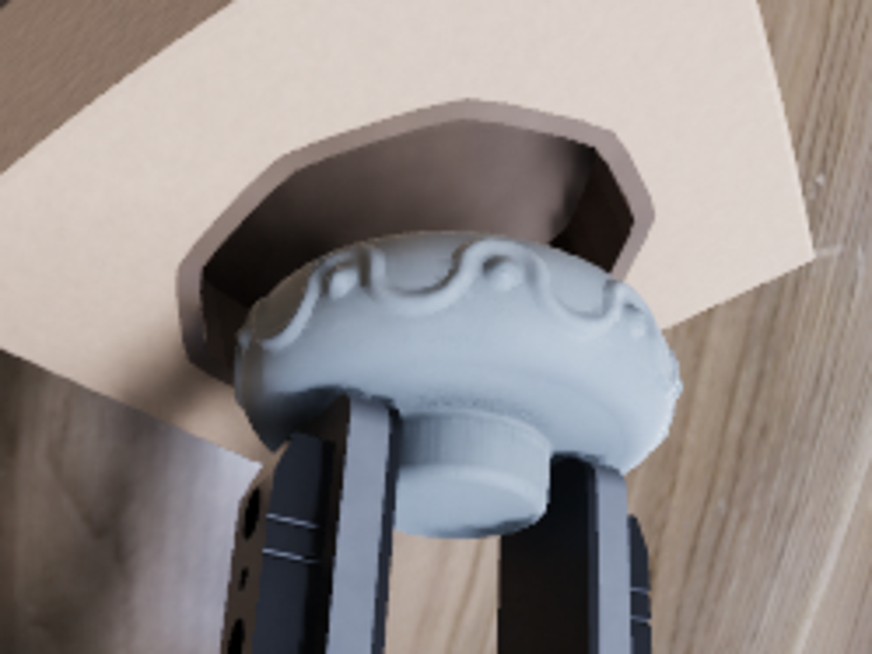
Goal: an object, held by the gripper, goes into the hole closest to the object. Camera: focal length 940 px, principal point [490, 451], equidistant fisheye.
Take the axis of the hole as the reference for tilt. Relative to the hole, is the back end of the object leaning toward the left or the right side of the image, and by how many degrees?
Toward the left side, 18 degrees
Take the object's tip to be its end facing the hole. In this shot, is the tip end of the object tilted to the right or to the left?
It's tilted to the right.
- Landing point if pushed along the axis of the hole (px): [439, 283]
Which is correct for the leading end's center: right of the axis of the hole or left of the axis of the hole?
Right
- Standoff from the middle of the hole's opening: 10.4 mm
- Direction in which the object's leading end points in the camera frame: [0.02, -0.91, 0.40]
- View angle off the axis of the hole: 56 degrees
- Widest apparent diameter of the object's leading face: 386 px
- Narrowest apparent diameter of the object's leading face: 200 px
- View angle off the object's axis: 59 degrees
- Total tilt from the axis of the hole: 18 degrees
